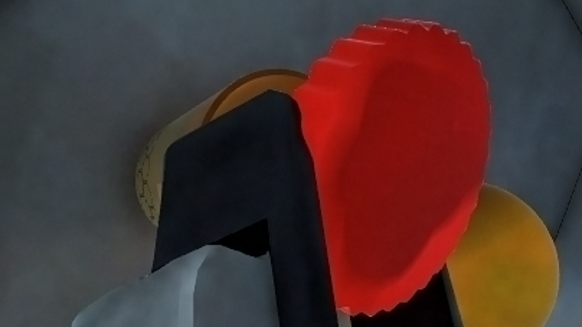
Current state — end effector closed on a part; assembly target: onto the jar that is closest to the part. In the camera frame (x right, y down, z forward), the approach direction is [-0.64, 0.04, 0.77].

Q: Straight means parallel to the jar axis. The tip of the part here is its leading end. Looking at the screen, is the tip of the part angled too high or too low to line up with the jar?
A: Too high

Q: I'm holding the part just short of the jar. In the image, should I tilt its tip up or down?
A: Down

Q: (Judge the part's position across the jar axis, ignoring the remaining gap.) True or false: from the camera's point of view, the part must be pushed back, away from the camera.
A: True

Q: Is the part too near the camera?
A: Yes

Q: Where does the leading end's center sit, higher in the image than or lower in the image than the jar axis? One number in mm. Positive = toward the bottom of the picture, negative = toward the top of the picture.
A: 1.6

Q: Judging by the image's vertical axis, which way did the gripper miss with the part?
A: Down

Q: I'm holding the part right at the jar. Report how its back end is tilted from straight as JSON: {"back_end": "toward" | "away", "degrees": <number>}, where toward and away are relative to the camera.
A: {"back_end": "away", "degrees": 8}

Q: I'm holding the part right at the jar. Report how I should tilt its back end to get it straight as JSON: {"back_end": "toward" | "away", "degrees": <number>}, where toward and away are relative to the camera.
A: {"back_end": "toward", "degrees": 8}
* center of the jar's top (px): (292, 168)
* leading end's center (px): (379, 166)
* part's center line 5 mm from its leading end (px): (401, 173)
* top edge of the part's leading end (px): (400, 18)
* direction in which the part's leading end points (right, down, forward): [-0.74, -0.27, 0.62]
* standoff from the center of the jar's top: 32.5 mm
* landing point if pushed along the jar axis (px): (283, 177)
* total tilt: 21°
